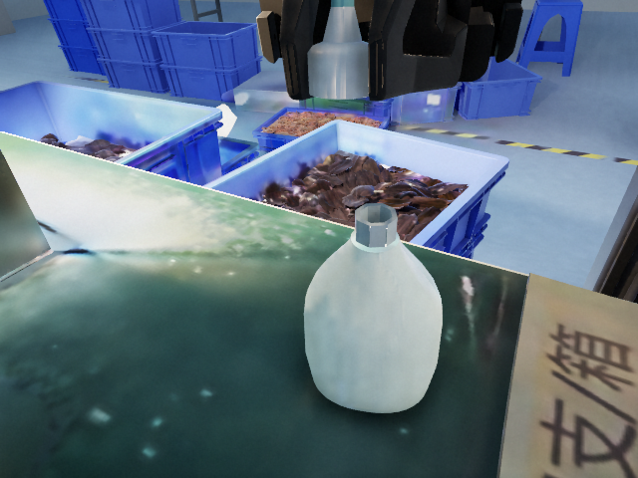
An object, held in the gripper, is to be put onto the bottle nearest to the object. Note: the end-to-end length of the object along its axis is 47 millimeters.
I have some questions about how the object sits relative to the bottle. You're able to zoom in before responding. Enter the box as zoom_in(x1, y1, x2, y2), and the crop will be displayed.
zoom_in(160, 0, 480, 320)
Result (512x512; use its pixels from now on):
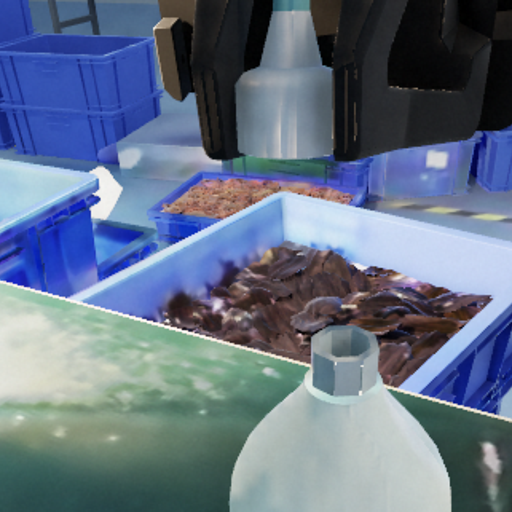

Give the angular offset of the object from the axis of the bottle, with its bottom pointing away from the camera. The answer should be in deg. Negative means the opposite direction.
-8

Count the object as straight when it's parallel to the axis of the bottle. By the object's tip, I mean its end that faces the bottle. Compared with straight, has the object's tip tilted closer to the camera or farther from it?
Closer to the camera.

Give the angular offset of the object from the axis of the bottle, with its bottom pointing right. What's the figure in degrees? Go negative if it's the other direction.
-1

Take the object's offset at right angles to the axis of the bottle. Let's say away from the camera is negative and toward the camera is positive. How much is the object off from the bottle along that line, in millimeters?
-1.9 mm

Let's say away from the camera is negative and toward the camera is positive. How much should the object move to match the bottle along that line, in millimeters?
+1.9 mm

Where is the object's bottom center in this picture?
[290, 150]

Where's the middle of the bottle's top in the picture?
[344, 342]

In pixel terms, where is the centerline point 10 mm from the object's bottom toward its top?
[290, 78]

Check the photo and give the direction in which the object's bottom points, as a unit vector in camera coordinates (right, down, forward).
[0.02, 0.87, 0.49]

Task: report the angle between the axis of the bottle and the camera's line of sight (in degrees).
57

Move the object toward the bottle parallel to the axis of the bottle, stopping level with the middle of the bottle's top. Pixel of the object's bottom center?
[293, 336]

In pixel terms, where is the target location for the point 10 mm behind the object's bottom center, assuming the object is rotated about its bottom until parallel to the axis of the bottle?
[289, 79]
